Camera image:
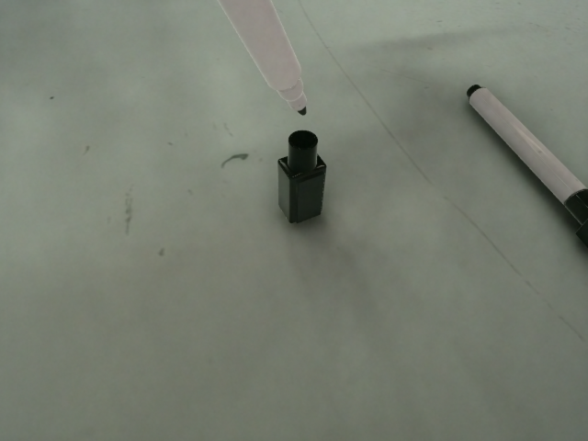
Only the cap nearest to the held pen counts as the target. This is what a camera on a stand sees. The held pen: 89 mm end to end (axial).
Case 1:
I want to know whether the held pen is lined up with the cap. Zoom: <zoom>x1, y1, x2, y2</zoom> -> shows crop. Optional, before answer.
<zoom>220, 20, 390, 190</zoom>
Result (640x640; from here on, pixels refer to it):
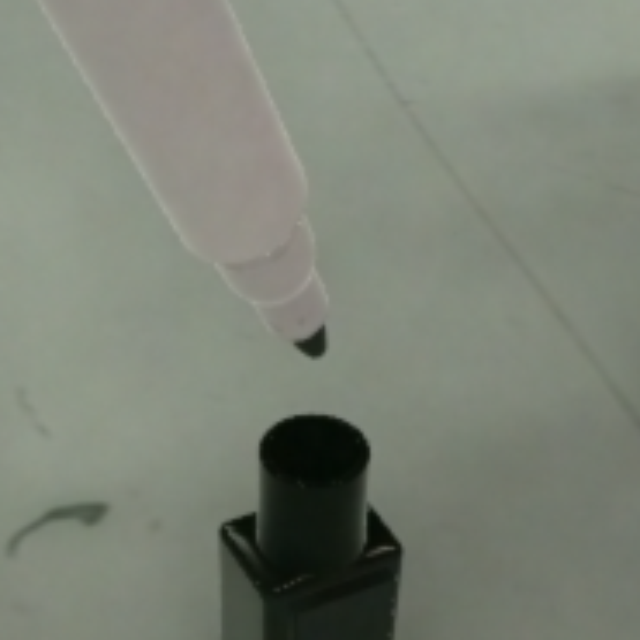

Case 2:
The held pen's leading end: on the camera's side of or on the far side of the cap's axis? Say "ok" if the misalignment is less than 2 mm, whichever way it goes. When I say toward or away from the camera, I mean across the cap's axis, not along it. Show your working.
Leading end at (316, 349), cap at (314, 449)
Gap along the axis ≈ 9.9 mm
Pushed straight in, it lands at (312, 449)
Its miss has a component of 0.0 px away from the camera
Scale that way ≈ 8.2 px/mm
Offset = 0.0 / 8.2 = 0.0 mm
=> ok

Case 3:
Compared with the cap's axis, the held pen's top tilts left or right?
left

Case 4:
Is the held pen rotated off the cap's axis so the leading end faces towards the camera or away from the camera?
away

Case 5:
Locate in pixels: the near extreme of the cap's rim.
(313, 480)

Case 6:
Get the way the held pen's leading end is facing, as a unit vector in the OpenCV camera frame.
[0.29, 0.28, 0.91]
